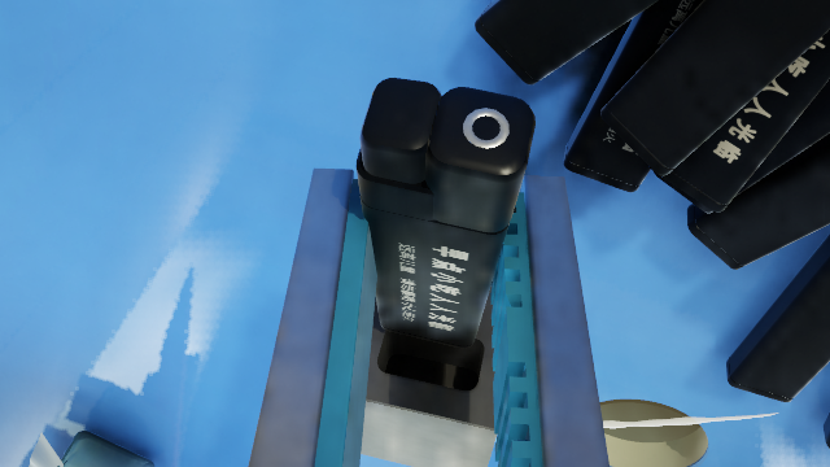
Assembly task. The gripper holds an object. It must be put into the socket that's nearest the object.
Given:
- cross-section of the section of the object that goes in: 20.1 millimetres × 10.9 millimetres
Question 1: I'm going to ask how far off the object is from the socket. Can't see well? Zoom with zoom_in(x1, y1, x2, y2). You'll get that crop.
zoom_in(200, 0, 640, 440)
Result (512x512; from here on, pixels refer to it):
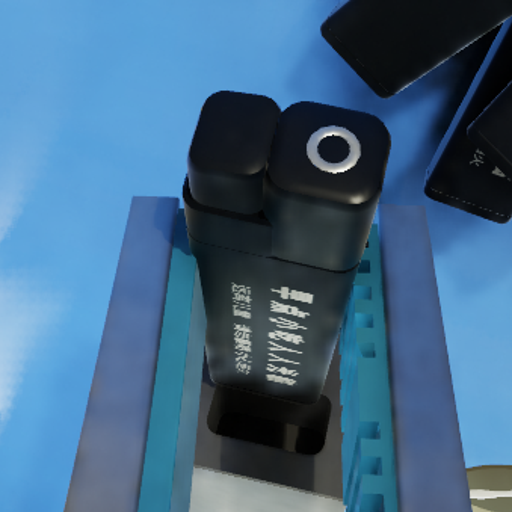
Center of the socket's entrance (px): (269, 413)
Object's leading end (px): (268, 368)
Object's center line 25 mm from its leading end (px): (272, 322)
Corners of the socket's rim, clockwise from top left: (220, 371), (334, 396), (321, 458), (203, 431)
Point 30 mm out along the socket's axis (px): (273, 331)
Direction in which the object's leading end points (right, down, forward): [0.00, 0.38, 0.92]
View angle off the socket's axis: 24°
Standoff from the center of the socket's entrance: 3.1 mm
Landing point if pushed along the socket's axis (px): (268, 375)

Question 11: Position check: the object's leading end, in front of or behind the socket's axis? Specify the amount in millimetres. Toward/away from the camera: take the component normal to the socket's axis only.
7.4 mm behind

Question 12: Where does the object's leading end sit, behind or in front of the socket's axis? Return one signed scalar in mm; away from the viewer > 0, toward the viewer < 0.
7.4

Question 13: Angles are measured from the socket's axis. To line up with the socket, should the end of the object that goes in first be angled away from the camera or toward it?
toward

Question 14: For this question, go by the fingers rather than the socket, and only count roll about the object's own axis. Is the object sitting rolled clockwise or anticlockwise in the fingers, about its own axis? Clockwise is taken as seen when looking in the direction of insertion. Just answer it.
Clockwise

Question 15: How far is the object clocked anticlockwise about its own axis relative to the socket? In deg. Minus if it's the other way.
0
